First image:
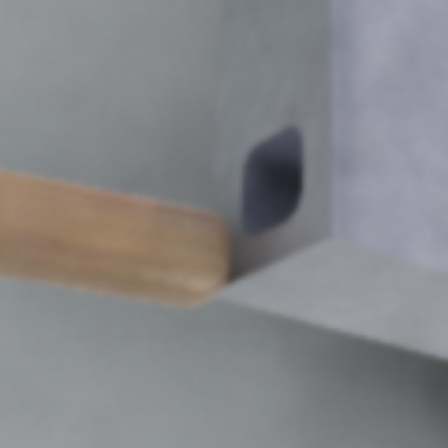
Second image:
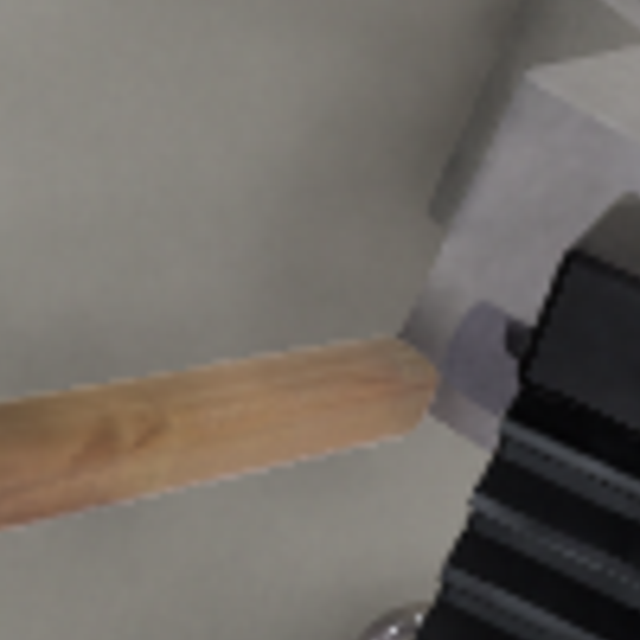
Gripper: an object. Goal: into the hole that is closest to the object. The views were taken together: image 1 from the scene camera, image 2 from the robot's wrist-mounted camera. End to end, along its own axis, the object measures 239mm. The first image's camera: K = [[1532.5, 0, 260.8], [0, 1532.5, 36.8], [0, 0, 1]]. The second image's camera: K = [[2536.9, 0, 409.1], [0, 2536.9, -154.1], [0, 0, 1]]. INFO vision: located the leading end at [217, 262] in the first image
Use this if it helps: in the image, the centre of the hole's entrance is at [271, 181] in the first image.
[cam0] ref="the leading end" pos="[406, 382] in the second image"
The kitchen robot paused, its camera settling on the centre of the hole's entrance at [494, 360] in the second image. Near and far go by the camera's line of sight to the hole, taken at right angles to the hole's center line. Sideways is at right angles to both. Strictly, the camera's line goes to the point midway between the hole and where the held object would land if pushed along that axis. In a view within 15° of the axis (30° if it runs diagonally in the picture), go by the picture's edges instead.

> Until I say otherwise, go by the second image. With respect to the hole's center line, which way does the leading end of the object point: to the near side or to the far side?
Near side
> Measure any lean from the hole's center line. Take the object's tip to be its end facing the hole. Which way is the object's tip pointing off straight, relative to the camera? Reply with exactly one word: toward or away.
toward
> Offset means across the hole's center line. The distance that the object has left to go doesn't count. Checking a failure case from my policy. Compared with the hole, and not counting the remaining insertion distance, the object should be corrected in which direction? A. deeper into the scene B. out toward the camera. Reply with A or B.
B
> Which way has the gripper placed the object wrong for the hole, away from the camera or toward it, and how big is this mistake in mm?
Away from the camera, 8.2 mm.
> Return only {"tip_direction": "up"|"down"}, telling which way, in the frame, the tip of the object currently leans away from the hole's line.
{"tip_direction": "down"}
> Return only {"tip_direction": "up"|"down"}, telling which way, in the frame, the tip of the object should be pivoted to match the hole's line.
{"tip_direction": "up"}
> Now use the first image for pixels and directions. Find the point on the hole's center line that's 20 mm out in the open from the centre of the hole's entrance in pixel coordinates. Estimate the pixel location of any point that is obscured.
[65, 115]
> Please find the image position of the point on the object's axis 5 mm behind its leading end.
[163, 252]
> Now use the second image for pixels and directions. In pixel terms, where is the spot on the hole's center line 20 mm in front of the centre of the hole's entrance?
[398, 407]
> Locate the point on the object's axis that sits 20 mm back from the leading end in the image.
[268, 410]
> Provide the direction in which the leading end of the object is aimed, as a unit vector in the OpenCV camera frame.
[0.55, 0.06, 0.83]
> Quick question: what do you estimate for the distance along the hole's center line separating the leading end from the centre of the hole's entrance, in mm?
1.1
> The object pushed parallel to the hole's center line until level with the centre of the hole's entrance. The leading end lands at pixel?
[411, 380]
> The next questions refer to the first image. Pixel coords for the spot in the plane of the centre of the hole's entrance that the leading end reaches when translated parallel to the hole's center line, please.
[228, 265]
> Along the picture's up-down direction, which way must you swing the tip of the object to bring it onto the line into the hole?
Downward
